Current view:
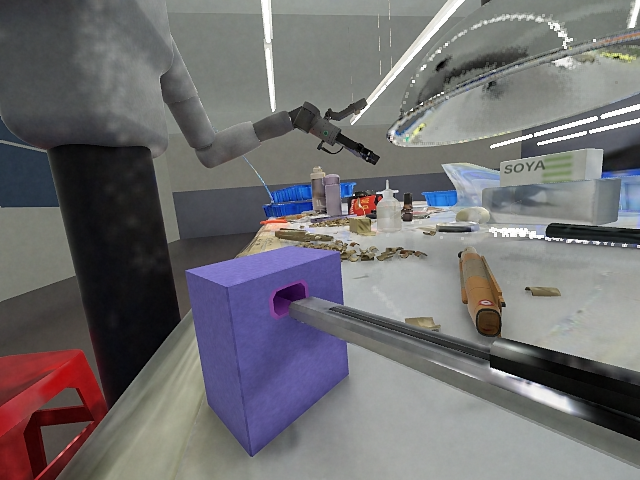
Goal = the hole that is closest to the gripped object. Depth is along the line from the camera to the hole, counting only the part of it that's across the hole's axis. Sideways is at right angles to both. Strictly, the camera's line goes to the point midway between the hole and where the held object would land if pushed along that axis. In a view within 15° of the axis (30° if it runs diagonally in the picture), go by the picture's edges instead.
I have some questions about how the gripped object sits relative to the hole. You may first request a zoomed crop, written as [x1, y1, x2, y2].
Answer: [250, 240, 400, 390]
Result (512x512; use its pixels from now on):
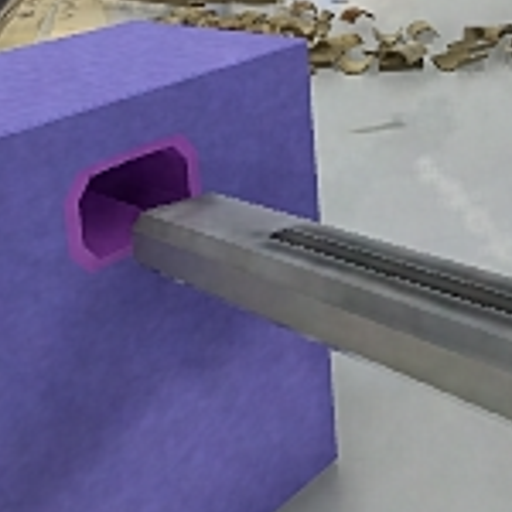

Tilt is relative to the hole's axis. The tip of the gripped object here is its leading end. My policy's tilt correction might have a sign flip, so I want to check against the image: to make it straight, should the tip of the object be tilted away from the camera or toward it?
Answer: The tip should be tilted toward the camera.

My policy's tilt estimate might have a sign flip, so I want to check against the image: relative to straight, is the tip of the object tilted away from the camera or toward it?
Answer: The tip is tilted away from the camera.

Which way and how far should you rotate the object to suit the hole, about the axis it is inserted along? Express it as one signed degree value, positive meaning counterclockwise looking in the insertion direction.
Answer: +5°

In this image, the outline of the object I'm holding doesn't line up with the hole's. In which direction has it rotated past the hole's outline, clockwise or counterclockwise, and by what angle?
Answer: Clockwise, 5°.

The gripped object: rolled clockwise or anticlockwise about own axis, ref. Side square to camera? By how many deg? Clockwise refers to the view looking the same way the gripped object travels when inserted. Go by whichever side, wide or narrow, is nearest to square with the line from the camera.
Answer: anticlockwise, 29°
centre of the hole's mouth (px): [137, 199]
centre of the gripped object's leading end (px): [179, 229]
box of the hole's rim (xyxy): [79, 147, 189, 256]
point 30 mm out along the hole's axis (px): [410, 291]
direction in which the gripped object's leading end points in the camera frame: [-0.64, -0.01, 0.77]
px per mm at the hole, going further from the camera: 8.1
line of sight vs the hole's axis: 41°
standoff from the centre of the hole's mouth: 5.5 mm
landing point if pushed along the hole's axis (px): [140, 215]
